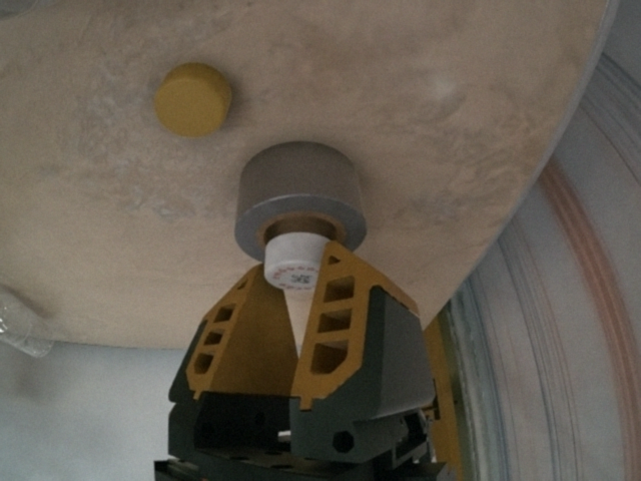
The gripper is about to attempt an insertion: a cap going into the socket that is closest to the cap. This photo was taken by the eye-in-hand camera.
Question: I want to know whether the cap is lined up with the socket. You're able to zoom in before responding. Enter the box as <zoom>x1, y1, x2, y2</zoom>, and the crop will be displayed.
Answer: <zoom>230, 190, 360, 320</zoom>
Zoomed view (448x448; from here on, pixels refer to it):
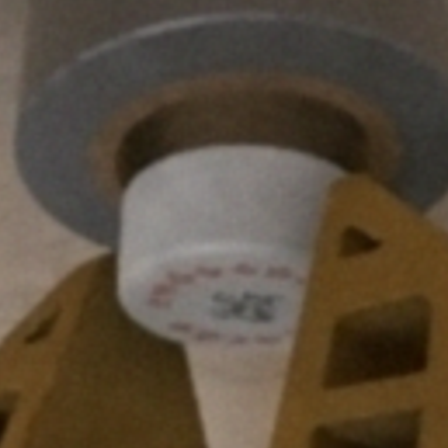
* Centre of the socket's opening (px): x=245, y=166
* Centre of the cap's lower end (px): x=247, y=211
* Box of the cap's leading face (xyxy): [124, 144, 371, 266]
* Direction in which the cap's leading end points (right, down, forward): [0.00, -0.85, 0.52]
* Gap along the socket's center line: 9 mm
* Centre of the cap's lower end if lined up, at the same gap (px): x=248, y=225
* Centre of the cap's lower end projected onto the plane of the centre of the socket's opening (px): x=244, y=151
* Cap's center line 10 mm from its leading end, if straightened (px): x=251, y=285
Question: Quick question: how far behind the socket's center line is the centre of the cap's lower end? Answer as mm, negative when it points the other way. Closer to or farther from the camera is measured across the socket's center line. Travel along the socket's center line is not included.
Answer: -4
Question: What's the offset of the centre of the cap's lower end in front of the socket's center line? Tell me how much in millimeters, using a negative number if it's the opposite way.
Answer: 4
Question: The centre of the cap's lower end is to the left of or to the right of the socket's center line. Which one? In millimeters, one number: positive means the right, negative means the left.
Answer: 0
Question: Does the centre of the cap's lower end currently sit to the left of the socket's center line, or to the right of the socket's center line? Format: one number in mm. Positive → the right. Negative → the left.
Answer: 0
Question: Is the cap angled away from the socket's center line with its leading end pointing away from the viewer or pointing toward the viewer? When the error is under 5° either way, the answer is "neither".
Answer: neither
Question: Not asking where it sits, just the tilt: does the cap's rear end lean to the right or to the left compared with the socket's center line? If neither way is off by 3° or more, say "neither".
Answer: Left
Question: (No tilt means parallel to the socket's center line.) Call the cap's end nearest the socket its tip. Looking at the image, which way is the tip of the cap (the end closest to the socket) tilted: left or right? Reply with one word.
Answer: right
